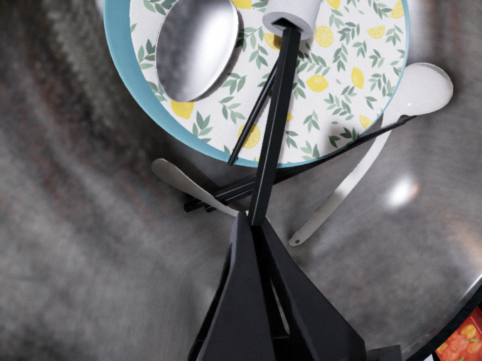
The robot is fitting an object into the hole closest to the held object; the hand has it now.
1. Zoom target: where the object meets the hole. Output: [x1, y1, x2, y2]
[240, 0, 340, 100]
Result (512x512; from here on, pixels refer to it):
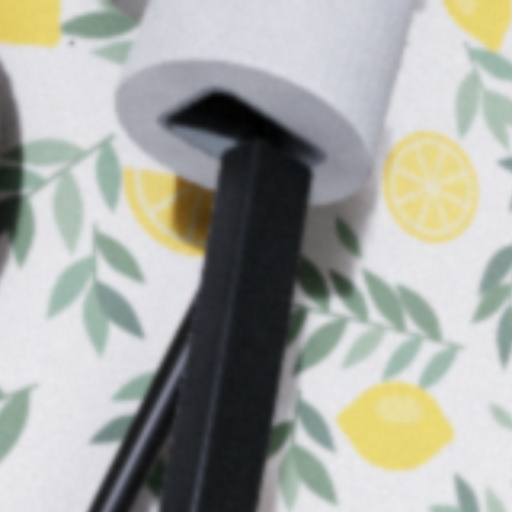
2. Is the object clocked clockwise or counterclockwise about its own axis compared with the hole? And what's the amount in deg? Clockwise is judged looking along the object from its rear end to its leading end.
clockwise, 5°
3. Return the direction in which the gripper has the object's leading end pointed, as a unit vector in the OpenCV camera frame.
[0.18, -0.96, -0.23]
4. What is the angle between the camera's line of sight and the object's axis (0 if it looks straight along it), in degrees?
62°
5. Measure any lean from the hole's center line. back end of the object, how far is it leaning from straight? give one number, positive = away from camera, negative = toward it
+3°
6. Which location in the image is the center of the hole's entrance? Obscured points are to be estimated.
[241, 137]
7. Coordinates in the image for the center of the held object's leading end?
[268, 156]
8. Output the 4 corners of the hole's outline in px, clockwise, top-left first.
[158, 122], [220, 87], [325, 156], [259, 182]
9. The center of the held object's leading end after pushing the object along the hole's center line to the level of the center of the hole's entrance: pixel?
[272, 145]
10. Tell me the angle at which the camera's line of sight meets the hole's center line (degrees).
57°
